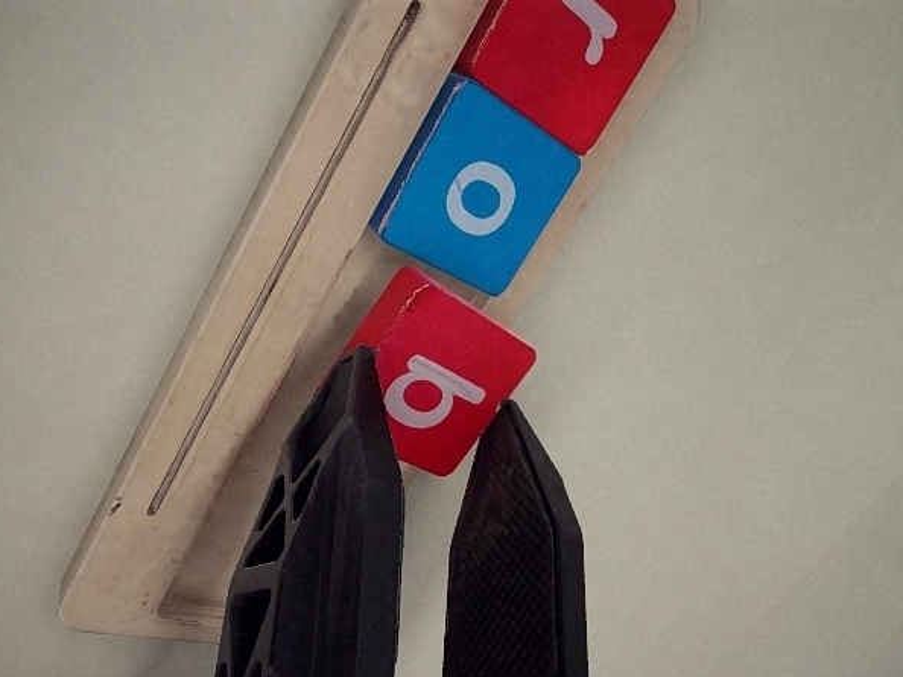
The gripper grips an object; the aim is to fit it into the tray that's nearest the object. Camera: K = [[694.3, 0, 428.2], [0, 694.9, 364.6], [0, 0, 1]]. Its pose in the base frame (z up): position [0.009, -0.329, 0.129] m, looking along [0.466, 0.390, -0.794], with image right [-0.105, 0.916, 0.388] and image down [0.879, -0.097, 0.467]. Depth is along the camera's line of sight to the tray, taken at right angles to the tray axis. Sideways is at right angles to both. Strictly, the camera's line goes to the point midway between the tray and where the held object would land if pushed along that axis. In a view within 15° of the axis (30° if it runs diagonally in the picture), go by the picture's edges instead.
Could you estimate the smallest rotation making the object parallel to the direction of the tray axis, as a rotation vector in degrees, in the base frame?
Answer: [0, 0, 0]
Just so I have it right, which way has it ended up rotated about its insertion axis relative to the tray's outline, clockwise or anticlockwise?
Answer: Clockwise
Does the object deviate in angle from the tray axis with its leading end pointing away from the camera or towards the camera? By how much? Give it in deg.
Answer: 0°
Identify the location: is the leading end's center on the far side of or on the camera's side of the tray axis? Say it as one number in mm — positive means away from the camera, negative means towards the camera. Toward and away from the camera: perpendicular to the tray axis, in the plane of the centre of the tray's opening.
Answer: -16.2
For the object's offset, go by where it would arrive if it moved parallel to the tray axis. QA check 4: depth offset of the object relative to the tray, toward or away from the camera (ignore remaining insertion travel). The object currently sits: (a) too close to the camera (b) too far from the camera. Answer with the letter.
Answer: a
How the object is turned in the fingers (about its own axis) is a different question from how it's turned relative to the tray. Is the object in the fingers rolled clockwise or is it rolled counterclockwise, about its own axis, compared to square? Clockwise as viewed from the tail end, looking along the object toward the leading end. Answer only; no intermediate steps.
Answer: clockwise
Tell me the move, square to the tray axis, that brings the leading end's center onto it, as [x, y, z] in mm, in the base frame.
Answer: [27.4, -15.6, 0.0]
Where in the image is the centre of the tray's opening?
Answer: [320, 458]
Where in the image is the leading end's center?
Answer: [417, 366]
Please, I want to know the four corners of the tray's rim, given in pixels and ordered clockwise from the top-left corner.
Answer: [365, 227], [494, 292], [286, 631], [152, 617]
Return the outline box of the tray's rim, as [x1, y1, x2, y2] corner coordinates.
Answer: [152, 227, 494, 631]
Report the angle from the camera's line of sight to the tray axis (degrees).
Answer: 39°
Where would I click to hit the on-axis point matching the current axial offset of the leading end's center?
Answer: [335, 489]
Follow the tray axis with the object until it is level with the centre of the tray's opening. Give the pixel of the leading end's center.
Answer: [397, 340]
